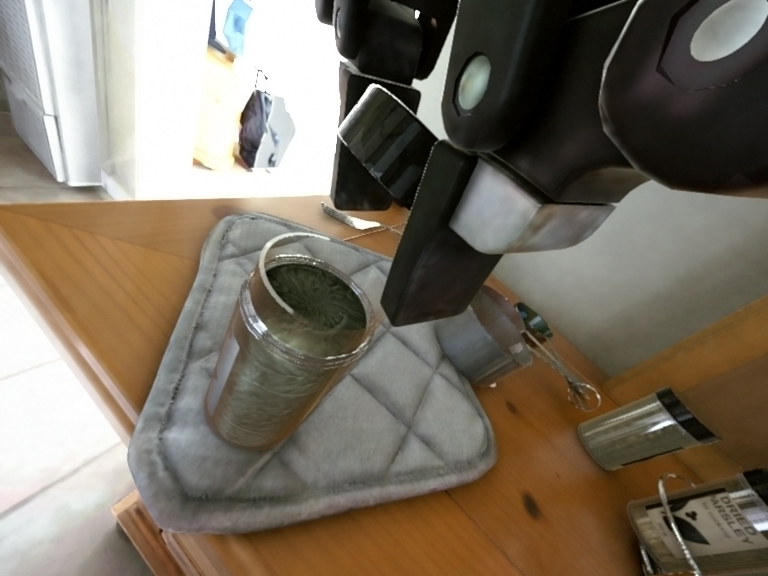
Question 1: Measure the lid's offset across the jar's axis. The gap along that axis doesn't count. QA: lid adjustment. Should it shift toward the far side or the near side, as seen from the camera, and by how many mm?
Near side, 8.8 mm
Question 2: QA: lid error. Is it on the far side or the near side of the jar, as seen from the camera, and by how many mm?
Far side, 8.8 mm
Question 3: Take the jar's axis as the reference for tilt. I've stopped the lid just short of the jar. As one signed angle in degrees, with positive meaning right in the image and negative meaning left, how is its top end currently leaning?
10°
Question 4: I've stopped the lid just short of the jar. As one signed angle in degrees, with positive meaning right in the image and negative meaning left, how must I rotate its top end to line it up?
-10°
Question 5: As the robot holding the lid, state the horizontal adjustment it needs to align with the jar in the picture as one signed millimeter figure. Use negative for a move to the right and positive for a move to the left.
+5.3 mm
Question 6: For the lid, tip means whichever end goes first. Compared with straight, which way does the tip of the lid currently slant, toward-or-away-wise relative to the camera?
Toward the camera
